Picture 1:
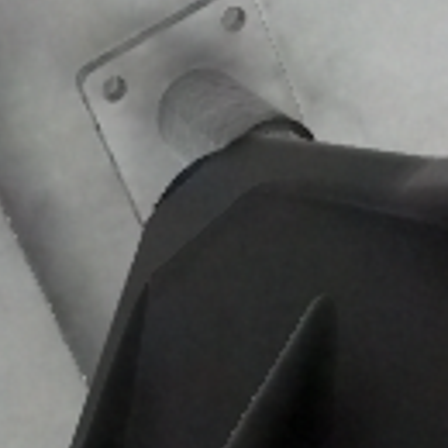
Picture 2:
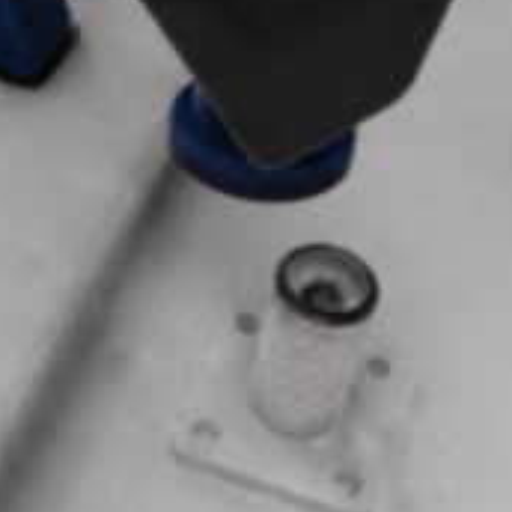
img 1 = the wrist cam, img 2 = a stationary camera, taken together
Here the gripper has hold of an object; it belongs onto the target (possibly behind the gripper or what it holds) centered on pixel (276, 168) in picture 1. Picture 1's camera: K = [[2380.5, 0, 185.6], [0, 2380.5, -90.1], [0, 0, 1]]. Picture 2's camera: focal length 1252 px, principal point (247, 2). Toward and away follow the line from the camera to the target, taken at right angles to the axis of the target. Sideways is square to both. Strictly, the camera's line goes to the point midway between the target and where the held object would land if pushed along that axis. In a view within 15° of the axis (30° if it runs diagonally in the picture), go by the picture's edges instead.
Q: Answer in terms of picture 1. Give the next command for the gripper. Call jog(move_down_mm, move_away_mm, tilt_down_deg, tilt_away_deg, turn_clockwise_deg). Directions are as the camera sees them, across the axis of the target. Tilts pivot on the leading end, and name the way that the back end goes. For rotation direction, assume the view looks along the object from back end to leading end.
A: jog(-6.2, 5.3, 0, 8, 0)
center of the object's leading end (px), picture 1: (234, 234)
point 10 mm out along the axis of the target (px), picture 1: (333, 209)
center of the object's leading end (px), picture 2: (259, 149)
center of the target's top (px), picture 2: (328, 280)
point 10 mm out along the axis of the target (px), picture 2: (353, 190)
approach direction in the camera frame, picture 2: [-0.15, 0.80, 0.58]
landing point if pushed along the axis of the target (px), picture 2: (242, 231)
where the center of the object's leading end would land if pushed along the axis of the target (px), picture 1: (186, 195)
